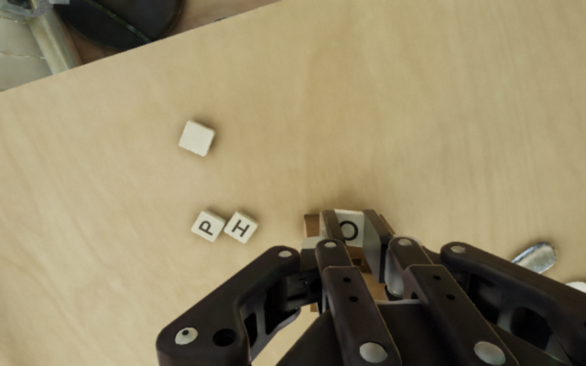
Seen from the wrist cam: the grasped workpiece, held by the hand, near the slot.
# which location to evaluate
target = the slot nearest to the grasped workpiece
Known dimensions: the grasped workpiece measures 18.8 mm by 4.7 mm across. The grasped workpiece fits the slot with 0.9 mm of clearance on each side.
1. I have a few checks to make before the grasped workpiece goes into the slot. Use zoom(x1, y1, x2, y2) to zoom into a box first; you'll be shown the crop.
zoom(310, 190, 410, 290)
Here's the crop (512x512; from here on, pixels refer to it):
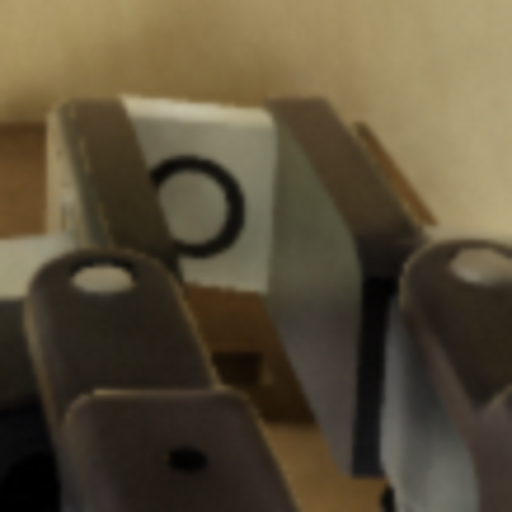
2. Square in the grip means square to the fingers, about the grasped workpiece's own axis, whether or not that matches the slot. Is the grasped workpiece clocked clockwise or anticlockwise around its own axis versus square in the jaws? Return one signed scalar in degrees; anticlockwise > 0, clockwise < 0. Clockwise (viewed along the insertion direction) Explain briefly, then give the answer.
Across its leading end, its midline runs from (101, 264) to (279, 287)
Square in the fingers, that would run from (100, 277) to (277, 274)
So it's rolled about 17° clockwise
=> -17
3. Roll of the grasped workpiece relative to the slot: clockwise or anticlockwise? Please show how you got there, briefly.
Across its leading end, its midline runs from (101, 264) to (279, 287)
Matched to the slot, that would run from (100, 276) to (277, 274)
So it's rolled about 17° clockwise
=> clockwise
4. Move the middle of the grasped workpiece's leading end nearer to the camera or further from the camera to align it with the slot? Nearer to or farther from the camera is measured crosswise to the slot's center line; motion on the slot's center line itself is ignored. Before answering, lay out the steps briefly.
Leading end at (189, 275), slot at (170, 368)
Gap along the axis ≈ 8.6 mm
Pushed straight in, it lands at (184, 347)
Its miss has a component of 22.6 px further from the camera
Scale that way ≈ 4.86 px/mm
Offset = 22.6 / 4.86 = 4.7 mm
=> nearer
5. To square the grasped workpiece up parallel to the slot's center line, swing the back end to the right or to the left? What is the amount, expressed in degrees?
1° right
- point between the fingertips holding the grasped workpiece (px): (184, 183)
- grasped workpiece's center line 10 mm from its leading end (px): (193, 189)
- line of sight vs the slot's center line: 60°
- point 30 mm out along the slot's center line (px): (187, 101)
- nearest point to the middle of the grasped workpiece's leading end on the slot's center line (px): (175, 295)
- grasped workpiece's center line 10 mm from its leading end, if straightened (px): (194, 188)
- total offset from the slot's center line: 4.8 mm
